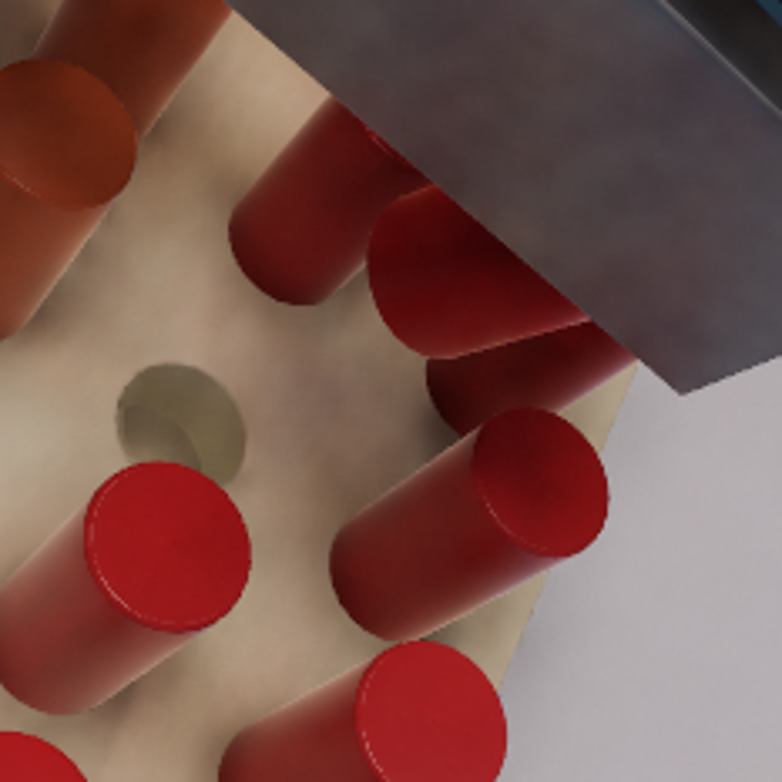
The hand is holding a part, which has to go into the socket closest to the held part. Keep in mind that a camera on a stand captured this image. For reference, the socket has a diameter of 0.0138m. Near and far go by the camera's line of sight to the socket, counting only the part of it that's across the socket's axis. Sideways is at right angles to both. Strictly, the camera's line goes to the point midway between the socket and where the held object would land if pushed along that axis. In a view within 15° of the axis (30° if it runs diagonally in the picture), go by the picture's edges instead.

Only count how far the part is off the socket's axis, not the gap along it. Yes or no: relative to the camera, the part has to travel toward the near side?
Yes
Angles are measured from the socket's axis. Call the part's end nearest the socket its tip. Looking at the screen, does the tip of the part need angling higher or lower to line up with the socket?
Lower
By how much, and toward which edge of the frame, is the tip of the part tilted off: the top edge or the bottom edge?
17.4° toward the top edge
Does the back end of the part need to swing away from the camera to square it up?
No
